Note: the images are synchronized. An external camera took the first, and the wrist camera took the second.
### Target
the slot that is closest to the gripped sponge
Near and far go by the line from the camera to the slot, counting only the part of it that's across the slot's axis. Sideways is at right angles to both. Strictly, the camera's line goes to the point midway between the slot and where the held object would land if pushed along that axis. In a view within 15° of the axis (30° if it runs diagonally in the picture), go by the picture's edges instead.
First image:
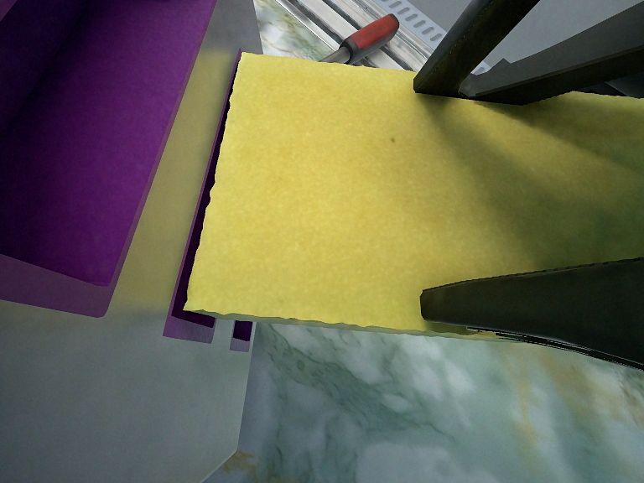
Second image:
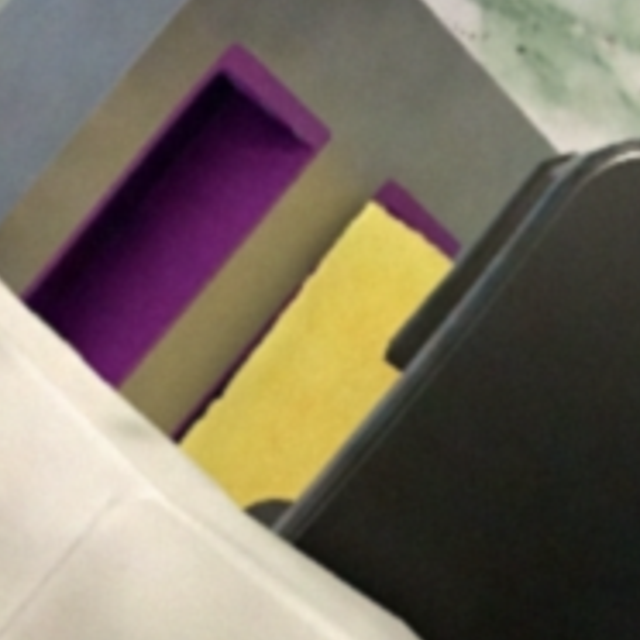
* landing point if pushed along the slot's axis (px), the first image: (224, 181)
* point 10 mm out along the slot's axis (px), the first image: (263, 189)
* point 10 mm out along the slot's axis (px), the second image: (311, 418)
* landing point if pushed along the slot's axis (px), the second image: (277, 378)
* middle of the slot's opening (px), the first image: (226, 187)
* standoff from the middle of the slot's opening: 0.7 mm
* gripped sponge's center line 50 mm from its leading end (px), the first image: (415, 199)

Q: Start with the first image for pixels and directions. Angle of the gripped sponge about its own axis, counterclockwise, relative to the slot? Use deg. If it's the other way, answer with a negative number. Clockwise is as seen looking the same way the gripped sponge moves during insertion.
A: +3
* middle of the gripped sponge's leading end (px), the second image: (278, 380)

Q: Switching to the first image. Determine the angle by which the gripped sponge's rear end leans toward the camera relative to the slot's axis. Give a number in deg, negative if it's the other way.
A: -3

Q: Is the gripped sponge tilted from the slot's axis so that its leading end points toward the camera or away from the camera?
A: toward
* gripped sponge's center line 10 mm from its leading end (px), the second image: (310, 415)

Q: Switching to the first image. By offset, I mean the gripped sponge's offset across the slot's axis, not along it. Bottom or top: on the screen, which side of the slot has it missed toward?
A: top

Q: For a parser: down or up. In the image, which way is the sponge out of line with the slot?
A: up

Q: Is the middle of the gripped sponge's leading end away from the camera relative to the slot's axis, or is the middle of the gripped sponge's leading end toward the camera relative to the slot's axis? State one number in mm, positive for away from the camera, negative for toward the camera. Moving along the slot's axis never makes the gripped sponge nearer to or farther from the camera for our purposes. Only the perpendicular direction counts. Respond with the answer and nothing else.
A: -1.5

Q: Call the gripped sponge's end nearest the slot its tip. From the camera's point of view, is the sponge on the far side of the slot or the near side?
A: The near side

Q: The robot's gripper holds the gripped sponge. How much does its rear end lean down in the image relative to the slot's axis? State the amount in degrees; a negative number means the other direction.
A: +2
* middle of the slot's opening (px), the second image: (282, 385)
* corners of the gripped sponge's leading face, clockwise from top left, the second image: (369, 198), (435, 245), (199, 533), (117, 511)
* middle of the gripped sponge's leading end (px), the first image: (226, 181)
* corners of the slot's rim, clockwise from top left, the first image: (238, 58), (255, 121), (212, 330), (169, 314)

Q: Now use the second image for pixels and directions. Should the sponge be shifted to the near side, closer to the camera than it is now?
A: No

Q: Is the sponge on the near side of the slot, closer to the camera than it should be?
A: Yes

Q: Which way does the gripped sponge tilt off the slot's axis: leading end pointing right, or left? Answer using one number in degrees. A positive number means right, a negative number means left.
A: -1
